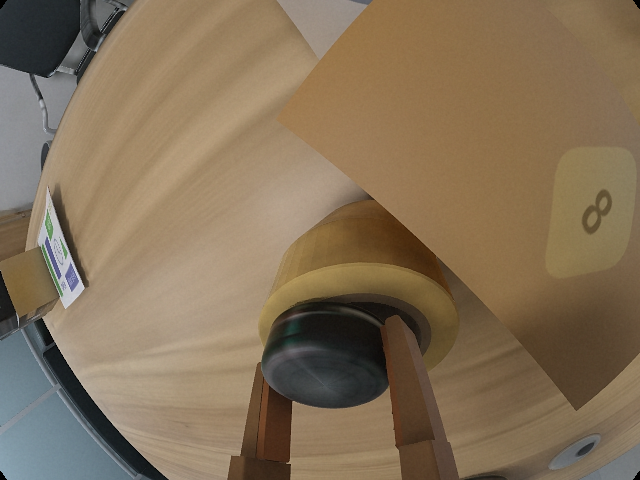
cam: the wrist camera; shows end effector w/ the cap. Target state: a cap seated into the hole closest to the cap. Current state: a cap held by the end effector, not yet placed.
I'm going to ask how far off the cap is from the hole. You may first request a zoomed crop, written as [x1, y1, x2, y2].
[210, 180, 510, 480]
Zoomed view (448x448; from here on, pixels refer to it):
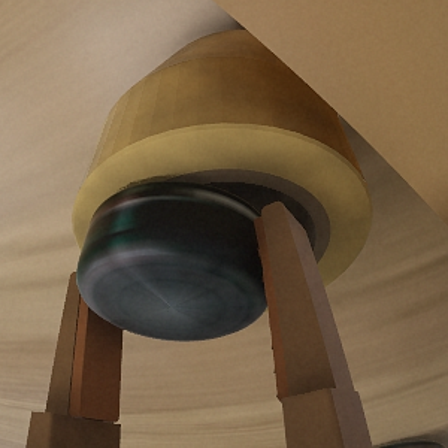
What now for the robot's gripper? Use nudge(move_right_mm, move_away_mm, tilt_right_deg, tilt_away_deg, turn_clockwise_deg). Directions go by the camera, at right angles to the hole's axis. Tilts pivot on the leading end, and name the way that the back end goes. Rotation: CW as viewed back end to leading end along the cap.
nudge(10.0, 3.3, 1, 0, 0)
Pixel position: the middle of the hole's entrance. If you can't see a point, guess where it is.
(222, 248)
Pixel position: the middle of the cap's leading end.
(179, 244)
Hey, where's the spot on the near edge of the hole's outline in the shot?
(228, 181)
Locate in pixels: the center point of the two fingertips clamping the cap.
(178, 260)
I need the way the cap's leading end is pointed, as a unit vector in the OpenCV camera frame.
[0.11, -0.50, 0.86]
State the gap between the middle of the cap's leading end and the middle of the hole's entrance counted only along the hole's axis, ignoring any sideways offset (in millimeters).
2
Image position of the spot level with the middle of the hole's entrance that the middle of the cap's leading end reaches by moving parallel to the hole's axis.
(179, 239)
